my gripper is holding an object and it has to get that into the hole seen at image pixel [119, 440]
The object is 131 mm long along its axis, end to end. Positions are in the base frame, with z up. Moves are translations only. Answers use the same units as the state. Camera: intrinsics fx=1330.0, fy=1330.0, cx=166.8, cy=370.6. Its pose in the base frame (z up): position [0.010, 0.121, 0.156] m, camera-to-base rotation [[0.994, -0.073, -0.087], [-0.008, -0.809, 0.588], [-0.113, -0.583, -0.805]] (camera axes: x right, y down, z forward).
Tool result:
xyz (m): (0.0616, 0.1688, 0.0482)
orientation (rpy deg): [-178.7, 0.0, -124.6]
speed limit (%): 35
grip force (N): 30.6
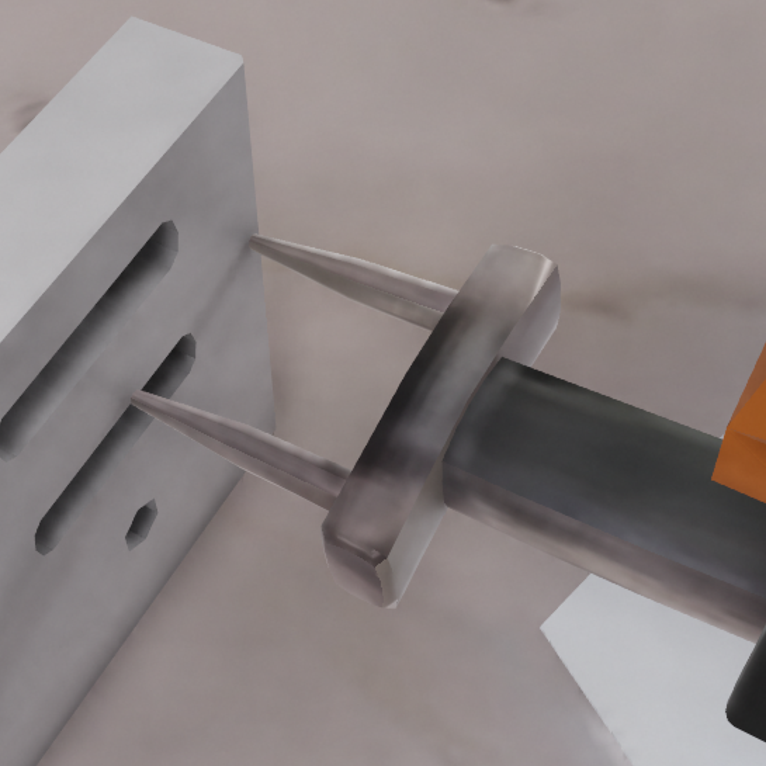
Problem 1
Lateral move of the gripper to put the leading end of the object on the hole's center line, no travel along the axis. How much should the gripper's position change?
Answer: (-0.0087, -0.0126, -0.0049)
